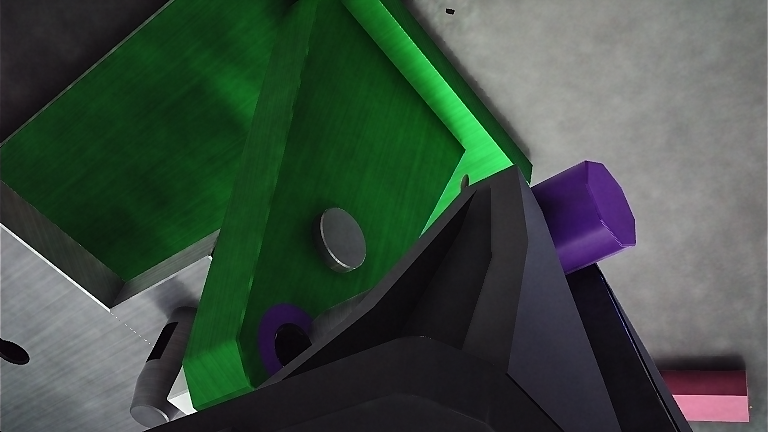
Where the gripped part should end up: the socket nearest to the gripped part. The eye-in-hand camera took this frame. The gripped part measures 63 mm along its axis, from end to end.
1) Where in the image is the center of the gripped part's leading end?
[318, 336]
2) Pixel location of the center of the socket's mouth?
[293, 349]
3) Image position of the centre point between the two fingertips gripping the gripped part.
[534, 209]
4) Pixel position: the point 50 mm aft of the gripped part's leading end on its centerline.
[539, 235]
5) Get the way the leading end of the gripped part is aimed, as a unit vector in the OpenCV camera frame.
[-0.75, 0.40, 0.54]
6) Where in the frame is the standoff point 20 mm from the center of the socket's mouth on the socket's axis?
[372, 314]
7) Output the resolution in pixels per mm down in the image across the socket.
5.4
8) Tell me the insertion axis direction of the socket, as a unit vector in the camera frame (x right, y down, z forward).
[-0.74, 0.39, 0.54]
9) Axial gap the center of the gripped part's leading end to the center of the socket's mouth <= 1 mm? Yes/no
No
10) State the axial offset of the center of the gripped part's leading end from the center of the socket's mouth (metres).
0.003 m
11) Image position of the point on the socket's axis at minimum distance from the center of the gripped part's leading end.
[303, 344]
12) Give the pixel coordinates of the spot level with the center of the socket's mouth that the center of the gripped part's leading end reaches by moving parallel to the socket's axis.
[308, 341]
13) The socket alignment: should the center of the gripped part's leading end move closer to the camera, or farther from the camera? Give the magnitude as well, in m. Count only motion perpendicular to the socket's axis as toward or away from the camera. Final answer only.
Closer, 0.005 m
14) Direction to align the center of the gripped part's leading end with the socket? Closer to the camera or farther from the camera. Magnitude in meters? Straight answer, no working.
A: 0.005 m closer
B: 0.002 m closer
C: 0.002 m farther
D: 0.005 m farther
A
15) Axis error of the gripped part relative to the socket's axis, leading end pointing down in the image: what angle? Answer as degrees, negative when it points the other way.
0
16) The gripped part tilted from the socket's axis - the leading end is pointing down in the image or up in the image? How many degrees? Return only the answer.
0°
